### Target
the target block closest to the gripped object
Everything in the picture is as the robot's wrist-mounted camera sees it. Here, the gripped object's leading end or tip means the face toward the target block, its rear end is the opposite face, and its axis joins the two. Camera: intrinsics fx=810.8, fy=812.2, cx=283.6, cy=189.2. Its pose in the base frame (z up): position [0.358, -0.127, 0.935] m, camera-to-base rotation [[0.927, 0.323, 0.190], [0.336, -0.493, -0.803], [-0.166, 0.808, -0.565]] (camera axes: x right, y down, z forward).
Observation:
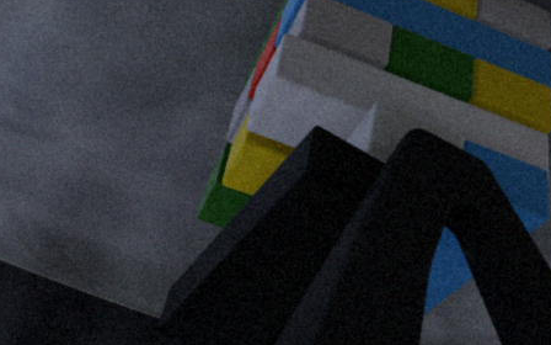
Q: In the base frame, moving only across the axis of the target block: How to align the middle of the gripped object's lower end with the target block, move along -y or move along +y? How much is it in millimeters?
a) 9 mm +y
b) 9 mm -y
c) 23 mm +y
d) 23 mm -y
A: b
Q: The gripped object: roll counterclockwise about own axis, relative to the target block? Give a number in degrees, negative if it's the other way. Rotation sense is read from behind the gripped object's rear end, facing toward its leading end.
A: -10
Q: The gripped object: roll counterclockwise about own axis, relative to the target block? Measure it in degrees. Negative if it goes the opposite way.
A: -10
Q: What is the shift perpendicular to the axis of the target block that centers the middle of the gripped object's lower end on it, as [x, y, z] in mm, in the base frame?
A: [-1.1, -9.1, 0.0]
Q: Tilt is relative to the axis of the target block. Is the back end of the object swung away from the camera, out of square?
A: No
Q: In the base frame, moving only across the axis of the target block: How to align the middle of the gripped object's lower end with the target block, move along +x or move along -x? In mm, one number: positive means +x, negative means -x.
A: -1
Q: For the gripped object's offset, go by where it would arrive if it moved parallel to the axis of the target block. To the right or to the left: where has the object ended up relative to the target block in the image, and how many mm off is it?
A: To the right, 3 mm
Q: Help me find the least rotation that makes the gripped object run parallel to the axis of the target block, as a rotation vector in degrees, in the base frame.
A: [9, 2, 0]
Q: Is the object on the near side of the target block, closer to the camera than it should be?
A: Yes
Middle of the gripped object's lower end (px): (275, 236)
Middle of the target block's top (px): (270, 177)
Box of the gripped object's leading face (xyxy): [169, 122, 407, 322]
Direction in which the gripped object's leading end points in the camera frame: [0.15, -0.71, 0.69]
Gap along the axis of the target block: 18 mm
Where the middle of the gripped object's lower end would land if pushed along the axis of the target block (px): (292, 153)
